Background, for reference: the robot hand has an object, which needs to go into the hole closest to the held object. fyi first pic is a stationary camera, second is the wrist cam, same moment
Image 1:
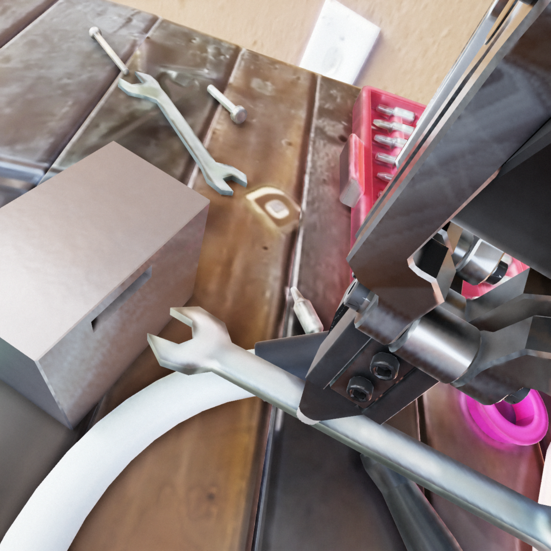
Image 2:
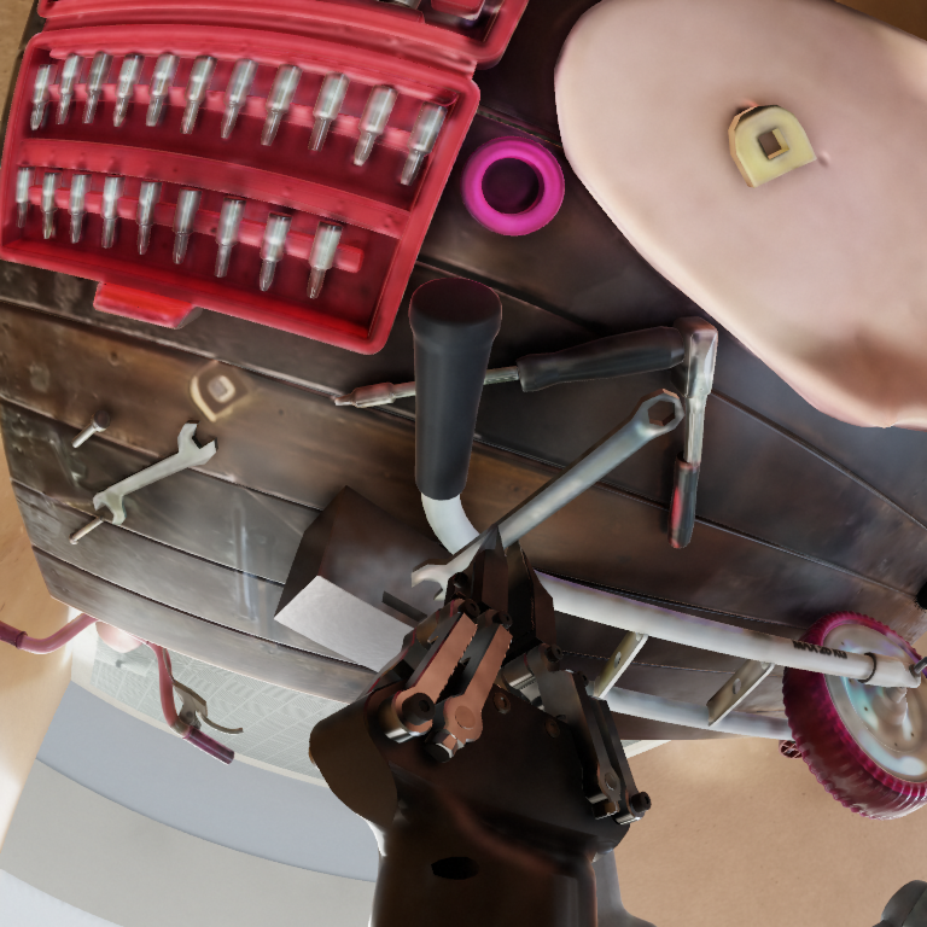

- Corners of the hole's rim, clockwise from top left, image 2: (383, 590), (427, 615), (427, 626), (381, 602)
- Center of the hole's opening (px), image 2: (405, 609)
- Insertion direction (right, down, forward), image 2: [-0.68, 0.62, 0.40]

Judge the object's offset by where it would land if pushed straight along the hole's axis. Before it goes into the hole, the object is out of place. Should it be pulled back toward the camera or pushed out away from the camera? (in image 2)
Pulled back
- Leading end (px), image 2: (422, 591)

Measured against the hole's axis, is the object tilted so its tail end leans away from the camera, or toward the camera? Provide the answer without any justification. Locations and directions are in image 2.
Toward

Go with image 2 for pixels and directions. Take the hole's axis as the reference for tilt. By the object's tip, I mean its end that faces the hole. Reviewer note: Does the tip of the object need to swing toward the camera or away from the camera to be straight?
The tip needs to swing 6° toward the camera.

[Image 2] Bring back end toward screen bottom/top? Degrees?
Toward screen top, 2°
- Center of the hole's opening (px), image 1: (123, 297)
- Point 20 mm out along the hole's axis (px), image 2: (430, 590)

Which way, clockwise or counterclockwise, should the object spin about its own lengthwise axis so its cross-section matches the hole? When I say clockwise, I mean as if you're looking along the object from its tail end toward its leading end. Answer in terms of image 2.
Counterclockwise
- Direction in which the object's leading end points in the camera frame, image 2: [-0.65, 0.58, 0.50]
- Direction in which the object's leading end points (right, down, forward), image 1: [-0.88, -0.44, 0.16]
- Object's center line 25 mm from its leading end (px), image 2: (454, 569)
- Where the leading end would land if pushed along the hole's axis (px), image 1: (125, 300)
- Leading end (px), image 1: (159, 322)
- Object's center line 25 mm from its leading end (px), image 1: (221, 357)
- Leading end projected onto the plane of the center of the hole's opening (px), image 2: (405, 604)

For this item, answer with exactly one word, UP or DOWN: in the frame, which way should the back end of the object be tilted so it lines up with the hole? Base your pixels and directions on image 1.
DOWN

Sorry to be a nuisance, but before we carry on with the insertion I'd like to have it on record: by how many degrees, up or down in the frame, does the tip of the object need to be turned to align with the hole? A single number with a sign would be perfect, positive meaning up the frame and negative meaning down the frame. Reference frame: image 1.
+4°

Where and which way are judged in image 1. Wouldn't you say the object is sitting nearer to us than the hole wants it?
No

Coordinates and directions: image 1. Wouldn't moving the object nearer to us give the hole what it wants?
Yes
